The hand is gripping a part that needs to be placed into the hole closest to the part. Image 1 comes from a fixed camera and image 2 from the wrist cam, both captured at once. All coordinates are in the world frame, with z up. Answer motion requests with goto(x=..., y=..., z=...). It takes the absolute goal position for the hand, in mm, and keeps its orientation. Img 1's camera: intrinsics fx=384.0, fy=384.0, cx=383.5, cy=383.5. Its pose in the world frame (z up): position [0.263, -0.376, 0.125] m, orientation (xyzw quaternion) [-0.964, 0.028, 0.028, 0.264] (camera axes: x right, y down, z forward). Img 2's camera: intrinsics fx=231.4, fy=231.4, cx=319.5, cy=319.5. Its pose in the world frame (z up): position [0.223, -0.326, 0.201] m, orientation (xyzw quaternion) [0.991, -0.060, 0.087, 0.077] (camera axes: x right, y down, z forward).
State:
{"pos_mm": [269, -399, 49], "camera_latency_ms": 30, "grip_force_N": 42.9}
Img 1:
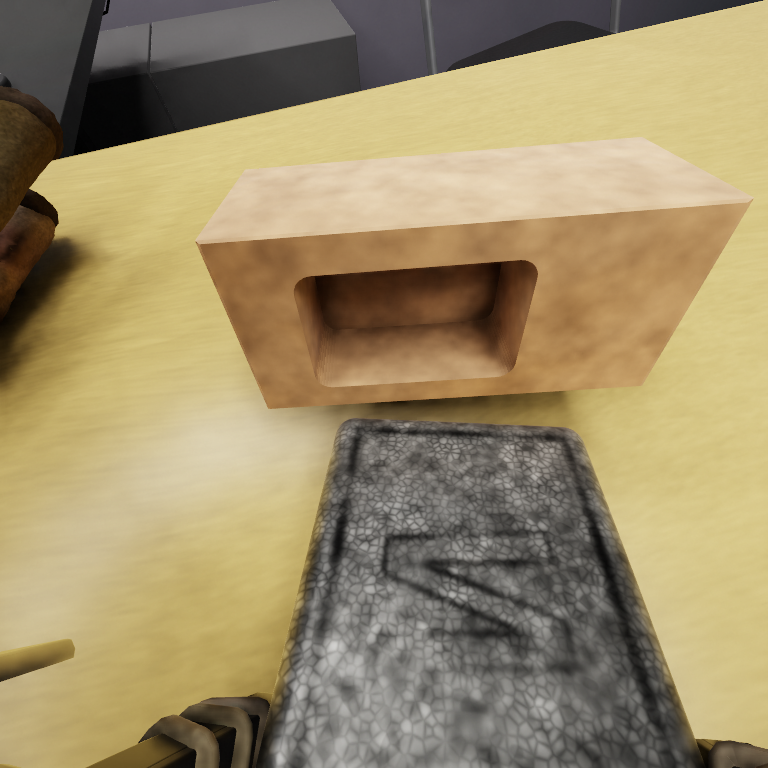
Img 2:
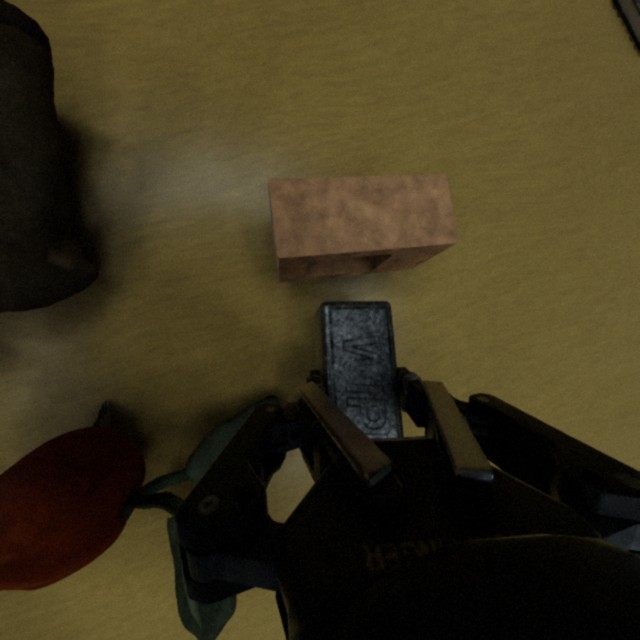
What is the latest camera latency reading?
30 ms
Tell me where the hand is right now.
[269, -399, 49]
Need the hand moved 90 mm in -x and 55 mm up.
goto(x=179, y=-399, z=104)
